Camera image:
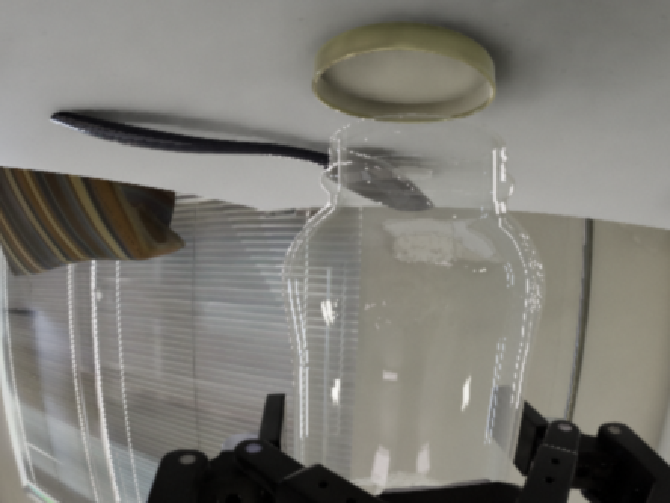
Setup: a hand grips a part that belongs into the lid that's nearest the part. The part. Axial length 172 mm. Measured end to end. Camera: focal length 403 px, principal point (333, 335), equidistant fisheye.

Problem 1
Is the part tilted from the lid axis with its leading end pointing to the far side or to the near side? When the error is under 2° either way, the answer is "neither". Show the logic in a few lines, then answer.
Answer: If it were straight, the part would be seen about 72° from end-on
It's seen about 73° from end-on
Its rear end leans 73 - 72 = 1° to the far side, so its leading end points to the near side
=> neither
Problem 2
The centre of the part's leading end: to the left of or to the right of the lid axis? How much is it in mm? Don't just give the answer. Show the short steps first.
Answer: Leading end at (417, 142), lid at (404, 93)
Gap along the axis ≈ 21.1 mm
Pushed straight in, it lands at (417, 87)
Its miss has a component of 13.3 px right
Scale that way ≈ 2.84 px/mm
Offset = 13.3 / 2.84 = 4.7 mm
=> 4.7 mm right
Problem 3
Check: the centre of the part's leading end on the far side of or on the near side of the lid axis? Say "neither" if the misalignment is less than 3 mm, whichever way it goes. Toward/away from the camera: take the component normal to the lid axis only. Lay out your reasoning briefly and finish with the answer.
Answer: Leading end at (417, 142), lid at (404, 93)
Gap along the axis ≈ 21.1 mm
Pushed straight in, it lands at (417, 87)
Its miss has a component of 6.0 px to the near side
Scale that way ≈ 1.14 px/mm
Offset = 6.0 / 1.14 = 5.3 mm
=> near side
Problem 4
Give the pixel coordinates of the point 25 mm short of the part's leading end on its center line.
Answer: (417, 214)
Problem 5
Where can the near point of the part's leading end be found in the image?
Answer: (419, 112)
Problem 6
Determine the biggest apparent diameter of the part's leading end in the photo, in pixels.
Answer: 174
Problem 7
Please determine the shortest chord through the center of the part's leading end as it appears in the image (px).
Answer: 50
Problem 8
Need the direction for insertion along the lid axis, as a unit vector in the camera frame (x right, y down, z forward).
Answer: [0.03, -0.98, -0.18]
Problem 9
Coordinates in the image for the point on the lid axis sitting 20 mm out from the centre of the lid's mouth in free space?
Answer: (404, 143)
